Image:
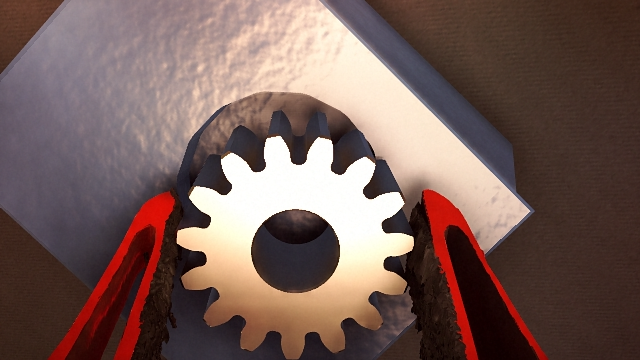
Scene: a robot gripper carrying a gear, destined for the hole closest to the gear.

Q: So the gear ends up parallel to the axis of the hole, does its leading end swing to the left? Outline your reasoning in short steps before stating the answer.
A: Leading end at (296, 209)
20 mm back along its center line: (295, 241)
If it were straight, that would be at (287, 233)
The difference has a component of 8.2 px to the right
At about 5.48 px/mm, that's 8.2 / 5.48 = 1.5 mm
Its rear end leans asin(1.5 / 20) = 4° that way, so its leading end points to the left
Answer: no

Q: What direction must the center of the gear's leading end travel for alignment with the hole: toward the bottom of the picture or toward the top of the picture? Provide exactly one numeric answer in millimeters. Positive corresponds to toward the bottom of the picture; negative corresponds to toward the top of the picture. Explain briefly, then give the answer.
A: Leading end at (296, 209), hole at (279, 195)
Gap along the axis ≈ 4.0 mm
Pushed straight in, it lands at (297, 205)
Its miss has a component of 10.4 px toward the bottom of the picture
Scale that way ≈ 4.57 px/mm
Offset = 10.4 / 4.57 = 2.3 mm
Answer: -2.3

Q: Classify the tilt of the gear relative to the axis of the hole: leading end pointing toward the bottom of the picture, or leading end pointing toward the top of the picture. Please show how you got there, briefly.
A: Leading end at (296, 209)
20 mm back along its center line: (295, 241)
If it were straight, that would be at (287, 233)
The difference has a component of 8.4 px toward the bottom of the picture
At about 5.33 px/mm, that's 8.4 / 5.33 = 1.6 mm
Its rear end leans asin(1.6 / 20) = 5° that way, so its leading end points toward the top of the picture
Answer: up

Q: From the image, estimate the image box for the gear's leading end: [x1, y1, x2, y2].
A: [195, 110, 396, 303]

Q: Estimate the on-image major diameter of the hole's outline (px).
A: 207 px

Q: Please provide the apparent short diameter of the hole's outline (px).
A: 200 px

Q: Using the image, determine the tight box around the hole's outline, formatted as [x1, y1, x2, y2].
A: [177, 92, 382, 294]

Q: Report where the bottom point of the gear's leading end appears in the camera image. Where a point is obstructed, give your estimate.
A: (296, 303)

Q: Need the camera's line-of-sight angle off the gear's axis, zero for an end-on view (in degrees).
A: 17 deg

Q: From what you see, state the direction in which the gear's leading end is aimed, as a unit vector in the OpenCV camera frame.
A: [-0.03, -0.25, 0.97]

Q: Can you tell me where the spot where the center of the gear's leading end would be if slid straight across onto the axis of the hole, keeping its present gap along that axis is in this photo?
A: (277, 198)
